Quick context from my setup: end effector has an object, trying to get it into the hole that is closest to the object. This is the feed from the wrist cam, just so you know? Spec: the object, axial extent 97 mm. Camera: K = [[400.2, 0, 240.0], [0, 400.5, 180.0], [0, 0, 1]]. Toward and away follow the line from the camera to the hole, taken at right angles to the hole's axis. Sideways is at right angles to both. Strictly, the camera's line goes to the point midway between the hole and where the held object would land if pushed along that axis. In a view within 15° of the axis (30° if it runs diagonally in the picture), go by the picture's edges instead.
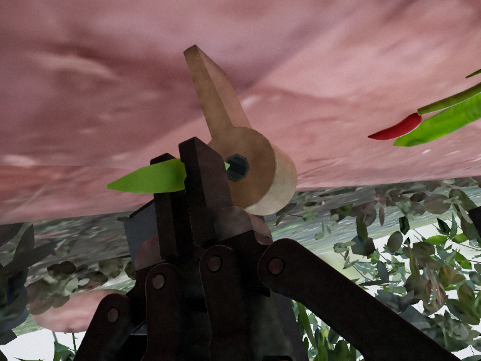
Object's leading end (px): [229, 165]
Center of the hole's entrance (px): [235, 167]
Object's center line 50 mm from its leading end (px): [185, 173]
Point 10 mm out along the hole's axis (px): [227, 164]
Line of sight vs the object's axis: 19°
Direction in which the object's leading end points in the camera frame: [0.29, -0.10, 0.95]
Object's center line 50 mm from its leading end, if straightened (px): [173, 141]
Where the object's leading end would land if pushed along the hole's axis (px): [238, 169]
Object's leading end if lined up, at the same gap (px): [226, 163]
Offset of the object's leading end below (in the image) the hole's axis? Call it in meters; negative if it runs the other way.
0.000
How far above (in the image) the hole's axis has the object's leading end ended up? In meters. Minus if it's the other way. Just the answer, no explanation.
0.000
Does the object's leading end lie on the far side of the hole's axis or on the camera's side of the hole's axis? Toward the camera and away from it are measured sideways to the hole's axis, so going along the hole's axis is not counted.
Camera's side
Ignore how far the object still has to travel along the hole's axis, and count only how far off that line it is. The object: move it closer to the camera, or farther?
Farther
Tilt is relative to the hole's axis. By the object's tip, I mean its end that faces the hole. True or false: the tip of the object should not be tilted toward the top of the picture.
True
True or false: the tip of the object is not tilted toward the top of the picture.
False
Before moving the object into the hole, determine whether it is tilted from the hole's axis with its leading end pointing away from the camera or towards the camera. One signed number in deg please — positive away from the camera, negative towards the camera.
10
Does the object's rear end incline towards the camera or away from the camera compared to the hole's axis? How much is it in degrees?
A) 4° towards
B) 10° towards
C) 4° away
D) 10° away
B
